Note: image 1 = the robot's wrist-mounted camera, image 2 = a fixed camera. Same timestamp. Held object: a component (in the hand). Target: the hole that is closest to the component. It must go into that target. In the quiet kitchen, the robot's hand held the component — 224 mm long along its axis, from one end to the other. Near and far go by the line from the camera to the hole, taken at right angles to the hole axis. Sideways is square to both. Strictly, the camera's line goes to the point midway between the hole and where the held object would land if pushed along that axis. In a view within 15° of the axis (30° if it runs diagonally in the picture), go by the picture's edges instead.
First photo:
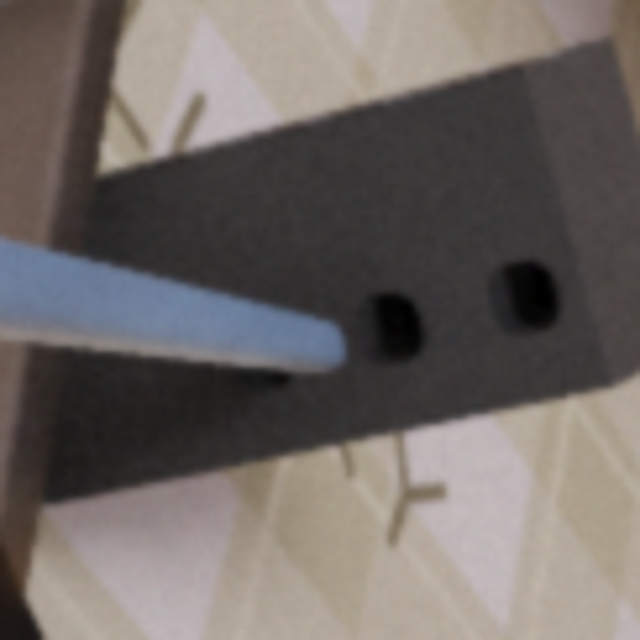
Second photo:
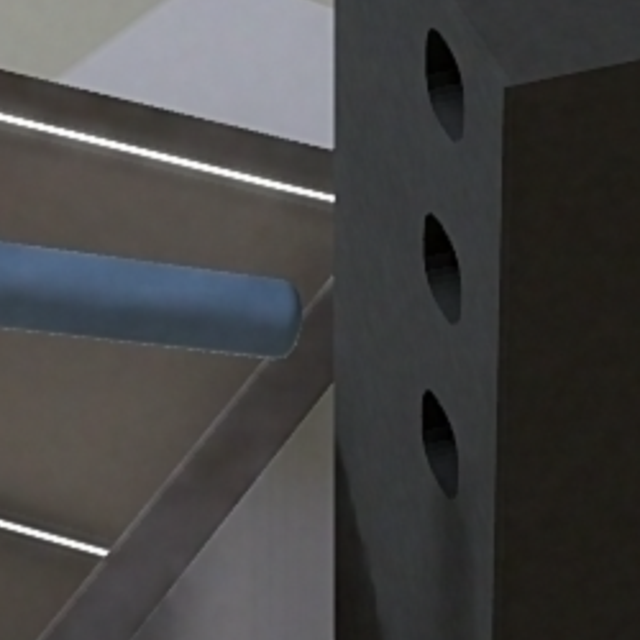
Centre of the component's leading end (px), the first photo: [322, 347]
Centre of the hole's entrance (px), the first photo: [388, 328]
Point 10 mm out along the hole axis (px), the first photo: [346, 349]
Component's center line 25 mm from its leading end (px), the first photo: [252, 334]
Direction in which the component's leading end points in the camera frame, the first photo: [0.29, 0.16, 0.94]
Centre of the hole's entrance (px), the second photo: [442, 269]
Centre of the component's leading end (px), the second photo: [296, 321]
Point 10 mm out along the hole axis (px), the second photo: [302, 299]
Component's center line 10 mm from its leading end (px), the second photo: [153, 303]
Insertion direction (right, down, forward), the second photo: [0.96, -0.19, 0.22]
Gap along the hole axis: 10.1 mm
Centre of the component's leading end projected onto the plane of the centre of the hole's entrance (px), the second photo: [438, 291]
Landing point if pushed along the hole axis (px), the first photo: [366, 326]
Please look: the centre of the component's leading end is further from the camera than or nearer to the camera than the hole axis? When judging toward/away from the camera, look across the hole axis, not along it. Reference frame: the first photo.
Further
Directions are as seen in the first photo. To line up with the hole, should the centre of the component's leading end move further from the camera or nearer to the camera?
Nearer
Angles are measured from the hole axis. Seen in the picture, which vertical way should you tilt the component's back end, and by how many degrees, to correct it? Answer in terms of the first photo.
Down, 9°
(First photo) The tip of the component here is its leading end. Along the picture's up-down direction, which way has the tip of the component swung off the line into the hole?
Downward
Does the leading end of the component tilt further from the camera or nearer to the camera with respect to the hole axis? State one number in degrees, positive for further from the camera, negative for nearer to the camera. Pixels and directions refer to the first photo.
16
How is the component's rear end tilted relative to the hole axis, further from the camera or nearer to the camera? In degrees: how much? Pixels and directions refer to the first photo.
Nearer, 16°
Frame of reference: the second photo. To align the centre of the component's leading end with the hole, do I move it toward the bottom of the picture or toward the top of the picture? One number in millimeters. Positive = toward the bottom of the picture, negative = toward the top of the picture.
-1.4
